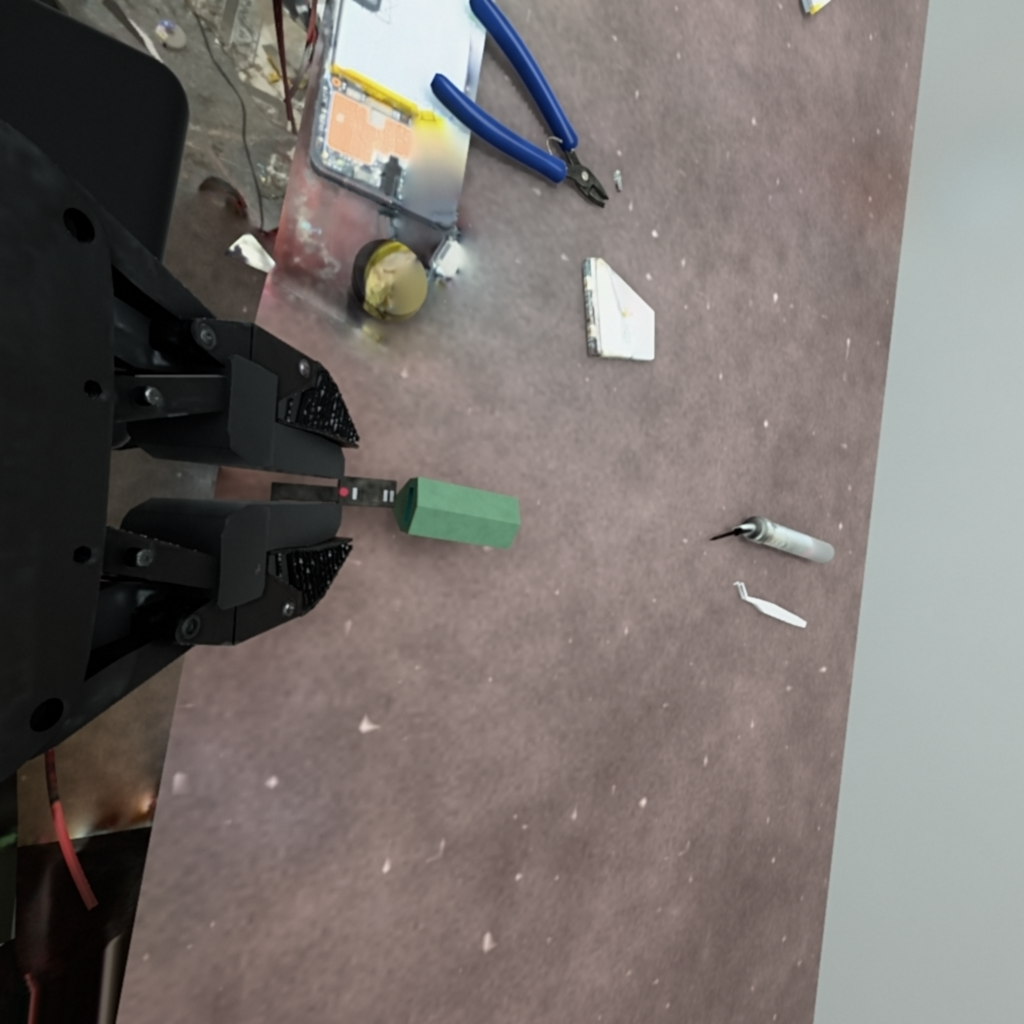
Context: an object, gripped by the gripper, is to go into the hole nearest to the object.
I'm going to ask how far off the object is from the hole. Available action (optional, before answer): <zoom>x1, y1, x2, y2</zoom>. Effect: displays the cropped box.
<zoom>290, 390, 450, 550</zoom>
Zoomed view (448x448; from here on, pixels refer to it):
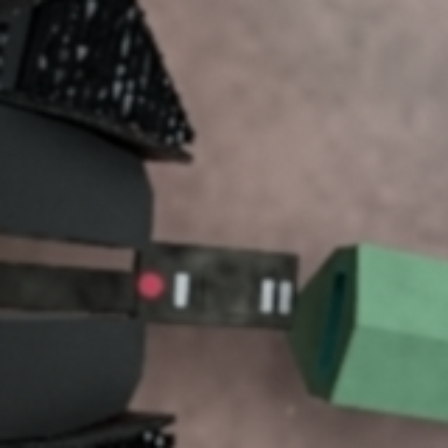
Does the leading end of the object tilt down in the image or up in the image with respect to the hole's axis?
Up
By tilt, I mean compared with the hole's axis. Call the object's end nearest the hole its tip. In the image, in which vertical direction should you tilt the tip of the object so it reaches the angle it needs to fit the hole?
Down
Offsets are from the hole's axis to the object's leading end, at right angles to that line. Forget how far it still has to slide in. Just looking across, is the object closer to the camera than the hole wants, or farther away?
farther away
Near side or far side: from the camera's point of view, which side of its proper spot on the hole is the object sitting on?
Far side
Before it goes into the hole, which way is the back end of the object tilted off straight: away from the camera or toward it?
The back end is tilted 8° toward the camera.
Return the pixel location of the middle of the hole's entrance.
[333, 321]
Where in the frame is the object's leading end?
[293, 291]
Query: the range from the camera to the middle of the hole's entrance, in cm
20.8 cm
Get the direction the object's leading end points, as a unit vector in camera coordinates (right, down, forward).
[0.82, 0.05, 0.58]
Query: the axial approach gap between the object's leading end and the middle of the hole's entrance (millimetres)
4.7 mm
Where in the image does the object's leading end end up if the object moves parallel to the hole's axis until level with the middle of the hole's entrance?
[321, 296]
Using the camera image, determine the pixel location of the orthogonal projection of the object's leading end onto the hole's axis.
[304, 316]
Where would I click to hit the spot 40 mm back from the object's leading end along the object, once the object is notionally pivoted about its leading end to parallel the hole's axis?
[37, 242]
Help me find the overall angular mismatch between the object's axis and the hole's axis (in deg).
11°
